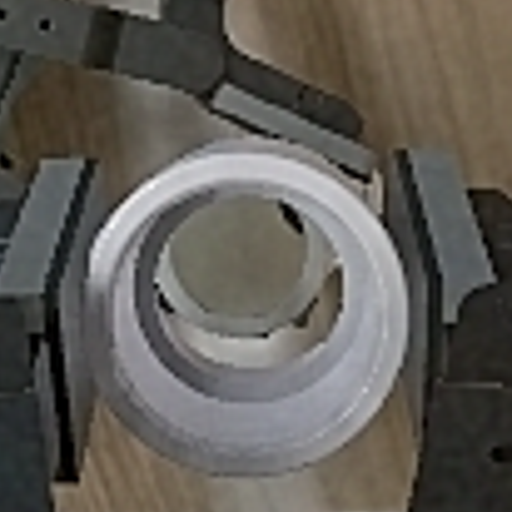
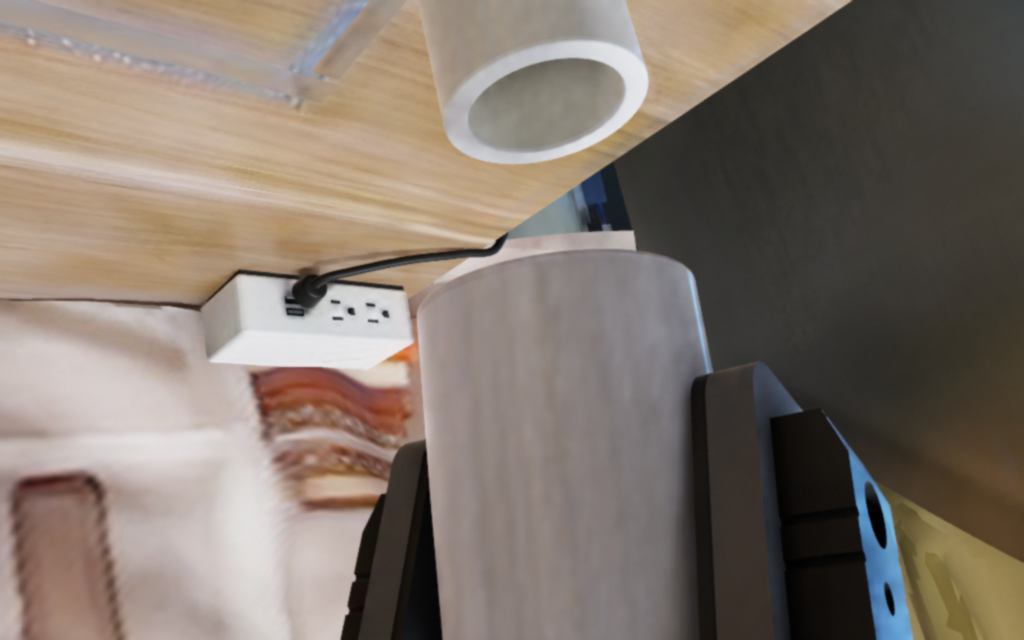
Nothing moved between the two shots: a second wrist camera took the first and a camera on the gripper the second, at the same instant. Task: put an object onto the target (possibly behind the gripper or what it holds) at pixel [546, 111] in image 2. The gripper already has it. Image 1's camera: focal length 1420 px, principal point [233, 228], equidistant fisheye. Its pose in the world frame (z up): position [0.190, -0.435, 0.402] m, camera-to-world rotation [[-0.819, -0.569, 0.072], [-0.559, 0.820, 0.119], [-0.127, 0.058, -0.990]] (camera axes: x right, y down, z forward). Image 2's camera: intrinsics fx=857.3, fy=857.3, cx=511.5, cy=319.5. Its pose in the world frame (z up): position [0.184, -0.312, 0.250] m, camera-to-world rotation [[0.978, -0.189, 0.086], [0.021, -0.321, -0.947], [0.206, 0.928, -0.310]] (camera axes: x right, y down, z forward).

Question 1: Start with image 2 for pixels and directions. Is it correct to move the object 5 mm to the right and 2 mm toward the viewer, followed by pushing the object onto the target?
No. Swing the object's back end 6 degrees to the right, pivoting on its leading end. Then make that move, and guide it straight on.
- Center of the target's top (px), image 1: [238, 249]
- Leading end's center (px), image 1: [253, 265]
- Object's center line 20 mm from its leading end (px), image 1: [249, 286]
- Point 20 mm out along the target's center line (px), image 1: [220, 260]
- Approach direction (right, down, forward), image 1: [0.13, -0.06, 0.99]
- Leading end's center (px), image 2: [555, 301]
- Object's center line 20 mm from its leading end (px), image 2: [576, 465]
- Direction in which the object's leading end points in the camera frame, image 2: [-0.11, -0.95, 0.30]
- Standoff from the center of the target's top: 25 mm
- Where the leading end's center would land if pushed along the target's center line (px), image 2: [513, 128]
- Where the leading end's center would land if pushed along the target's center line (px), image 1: [272, 251]
